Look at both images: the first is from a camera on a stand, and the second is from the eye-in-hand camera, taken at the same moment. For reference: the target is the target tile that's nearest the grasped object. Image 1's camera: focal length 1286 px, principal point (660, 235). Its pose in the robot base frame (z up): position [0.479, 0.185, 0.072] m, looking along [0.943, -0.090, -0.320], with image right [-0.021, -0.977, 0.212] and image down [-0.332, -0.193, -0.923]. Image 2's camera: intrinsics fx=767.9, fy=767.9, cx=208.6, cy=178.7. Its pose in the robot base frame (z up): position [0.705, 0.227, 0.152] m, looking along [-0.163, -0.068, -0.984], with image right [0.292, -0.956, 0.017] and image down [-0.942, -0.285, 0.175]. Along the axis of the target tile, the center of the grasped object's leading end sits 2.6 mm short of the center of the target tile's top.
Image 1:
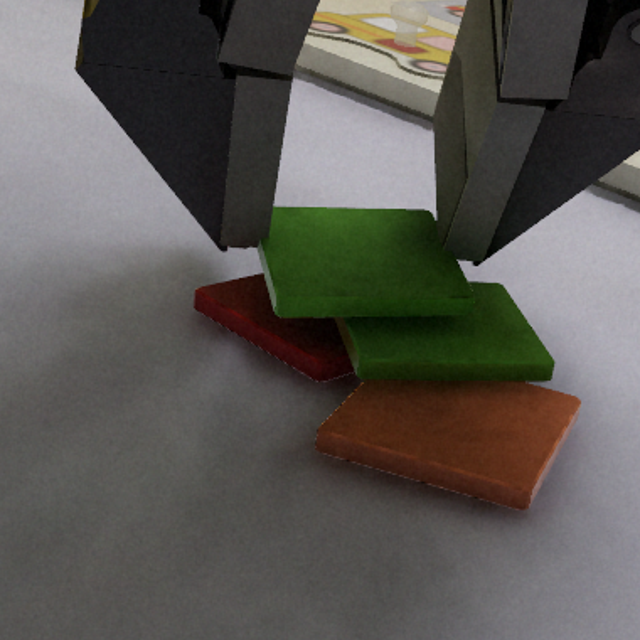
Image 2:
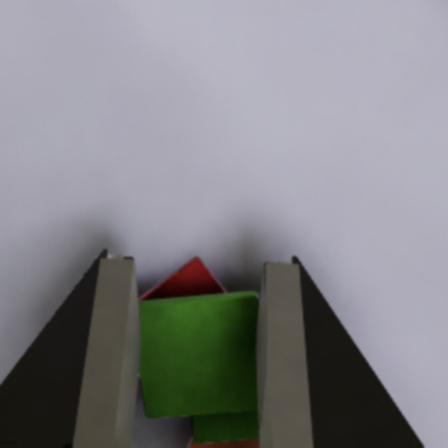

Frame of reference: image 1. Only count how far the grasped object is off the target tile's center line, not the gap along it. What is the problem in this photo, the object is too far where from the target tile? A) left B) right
A
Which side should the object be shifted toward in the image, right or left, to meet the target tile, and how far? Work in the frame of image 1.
Right, 12 mm
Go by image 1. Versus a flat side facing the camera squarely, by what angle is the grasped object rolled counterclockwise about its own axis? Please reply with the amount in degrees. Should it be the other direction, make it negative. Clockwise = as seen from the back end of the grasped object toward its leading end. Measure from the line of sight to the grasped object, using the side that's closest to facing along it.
14
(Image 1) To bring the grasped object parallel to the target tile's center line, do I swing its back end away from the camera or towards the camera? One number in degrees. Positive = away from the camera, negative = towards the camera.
6
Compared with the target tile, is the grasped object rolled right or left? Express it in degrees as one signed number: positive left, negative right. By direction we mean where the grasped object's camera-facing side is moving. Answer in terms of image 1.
-1
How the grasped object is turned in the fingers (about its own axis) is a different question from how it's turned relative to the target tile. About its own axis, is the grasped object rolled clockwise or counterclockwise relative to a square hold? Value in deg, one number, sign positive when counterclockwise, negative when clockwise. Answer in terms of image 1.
7
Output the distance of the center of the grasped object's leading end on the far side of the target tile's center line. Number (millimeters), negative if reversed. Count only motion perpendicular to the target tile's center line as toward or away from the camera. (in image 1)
6
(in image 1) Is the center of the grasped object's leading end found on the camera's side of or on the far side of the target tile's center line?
far side
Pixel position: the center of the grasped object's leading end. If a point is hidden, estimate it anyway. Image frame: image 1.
(358, 268)
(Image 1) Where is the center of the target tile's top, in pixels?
(438, 317)
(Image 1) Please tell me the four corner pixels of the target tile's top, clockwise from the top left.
(325, 273), (503, 281), (558, 363), (360, 360)
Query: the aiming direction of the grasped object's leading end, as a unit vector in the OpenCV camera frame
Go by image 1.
[-0.21, 0.88, 0.42]
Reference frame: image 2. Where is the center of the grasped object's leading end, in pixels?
(200, 352)
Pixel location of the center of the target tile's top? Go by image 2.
(248, 384)
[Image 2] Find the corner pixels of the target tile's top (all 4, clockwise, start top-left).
(182, 331), (305, 320), (313, 435), (192, 445)
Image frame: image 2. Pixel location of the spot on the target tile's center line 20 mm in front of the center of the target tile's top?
(255, 431)
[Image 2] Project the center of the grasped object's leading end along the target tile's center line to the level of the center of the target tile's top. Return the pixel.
(200, 347)
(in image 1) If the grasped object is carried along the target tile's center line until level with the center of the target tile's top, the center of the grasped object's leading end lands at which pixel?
(356, 286)
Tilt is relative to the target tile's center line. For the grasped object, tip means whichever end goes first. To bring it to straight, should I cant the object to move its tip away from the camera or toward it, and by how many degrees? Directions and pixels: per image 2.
Tip away from the camera, 6°
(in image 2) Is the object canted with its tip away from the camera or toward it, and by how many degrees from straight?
Tip toward the camera, 6°
